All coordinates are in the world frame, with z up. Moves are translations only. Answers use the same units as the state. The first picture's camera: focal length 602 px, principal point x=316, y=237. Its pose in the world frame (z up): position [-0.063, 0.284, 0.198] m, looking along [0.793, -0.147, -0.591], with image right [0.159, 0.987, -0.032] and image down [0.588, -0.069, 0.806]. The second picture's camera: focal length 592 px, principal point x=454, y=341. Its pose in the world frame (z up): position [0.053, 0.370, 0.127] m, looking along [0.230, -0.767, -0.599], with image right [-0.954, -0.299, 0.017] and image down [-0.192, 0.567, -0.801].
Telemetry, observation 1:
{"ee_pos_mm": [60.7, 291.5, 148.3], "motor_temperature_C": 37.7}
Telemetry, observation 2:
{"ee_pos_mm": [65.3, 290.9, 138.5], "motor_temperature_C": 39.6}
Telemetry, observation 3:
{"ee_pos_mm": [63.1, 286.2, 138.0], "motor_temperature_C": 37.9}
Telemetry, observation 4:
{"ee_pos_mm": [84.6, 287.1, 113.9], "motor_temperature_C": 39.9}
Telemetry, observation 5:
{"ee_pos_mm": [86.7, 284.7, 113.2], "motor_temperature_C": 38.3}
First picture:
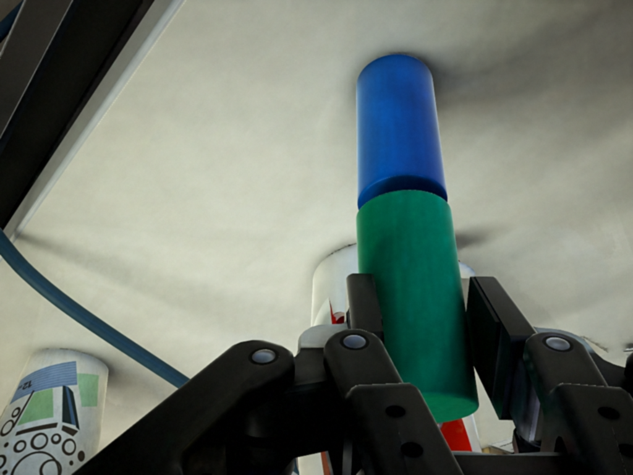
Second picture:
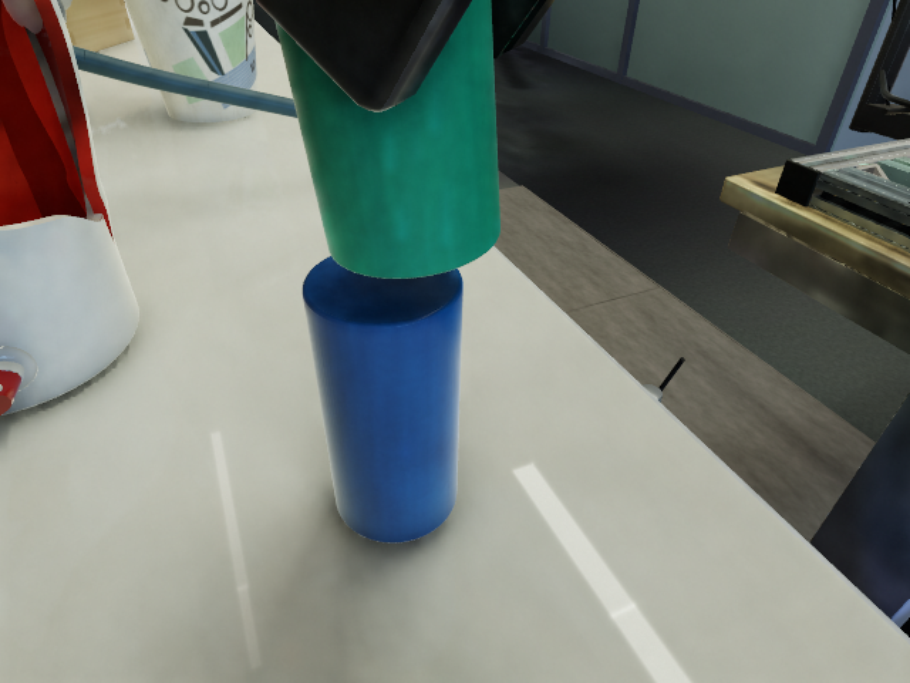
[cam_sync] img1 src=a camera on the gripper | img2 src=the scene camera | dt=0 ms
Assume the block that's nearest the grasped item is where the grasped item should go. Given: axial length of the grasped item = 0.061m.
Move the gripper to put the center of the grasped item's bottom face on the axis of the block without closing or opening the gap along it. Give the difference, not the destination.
[6.5, 0.0, 0.0]
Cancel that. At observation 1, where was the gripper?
[60.7, 291.5, 148.3]
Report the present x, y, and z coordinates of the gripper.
[86.7, 284.7, 113.2]
